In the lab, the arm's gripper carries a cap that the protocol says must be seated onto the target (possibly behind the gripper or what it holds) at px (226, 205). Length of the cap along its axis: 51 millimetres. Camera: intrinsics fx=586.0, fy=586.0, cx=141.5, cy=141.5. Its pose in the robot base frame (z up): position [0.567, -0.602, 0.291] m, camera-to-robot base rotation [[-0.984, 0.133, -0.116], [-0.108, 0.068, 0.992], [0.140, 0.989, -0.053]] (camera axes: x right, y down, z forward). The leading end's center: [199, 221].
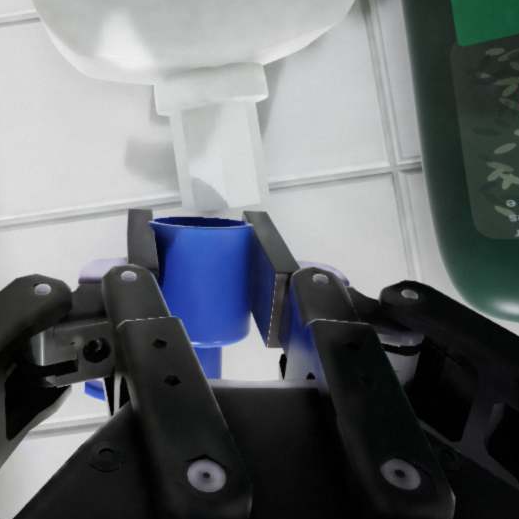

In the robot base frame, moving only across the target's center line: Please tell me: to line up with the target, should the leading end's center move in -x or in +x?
-x

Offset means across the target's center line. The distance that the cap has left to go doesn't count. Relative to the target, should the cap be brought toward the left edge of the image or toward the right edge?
It should be brought toward the right edge.

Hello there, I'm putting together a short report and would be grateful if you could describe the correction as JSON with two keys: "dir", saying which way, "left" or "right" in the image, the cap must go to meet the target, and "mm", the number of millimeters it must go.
{"dir": "right", "mm": 8}

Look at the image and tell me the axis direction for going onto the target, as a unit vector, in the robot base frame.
[0.00, 0.00, -1.00]

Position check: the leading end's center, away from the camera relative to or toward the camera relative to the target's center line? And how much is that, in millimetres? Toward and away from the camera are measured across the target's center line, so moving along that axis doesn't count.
Can't tell exactly from this view: somewhere between 8 mm toward and 8 mm away. I'd look again from closer, or from another side.

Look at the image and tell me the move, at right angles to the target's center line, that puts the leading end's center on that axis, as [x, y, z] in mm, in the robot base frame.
[-8.7, 1.6, 0.0]

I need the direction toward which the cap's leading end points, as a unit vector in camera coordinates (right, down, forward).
[0.02, -1.00, 0.03]

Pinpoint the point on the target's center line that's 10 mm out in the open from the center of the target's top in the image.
[231, 239]

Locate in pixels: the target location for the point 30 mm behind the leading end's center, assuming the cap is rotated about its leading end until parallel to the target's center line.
[215, 327]

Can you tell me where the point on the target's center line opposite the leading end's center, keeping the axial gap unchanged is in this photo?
[228, 216]
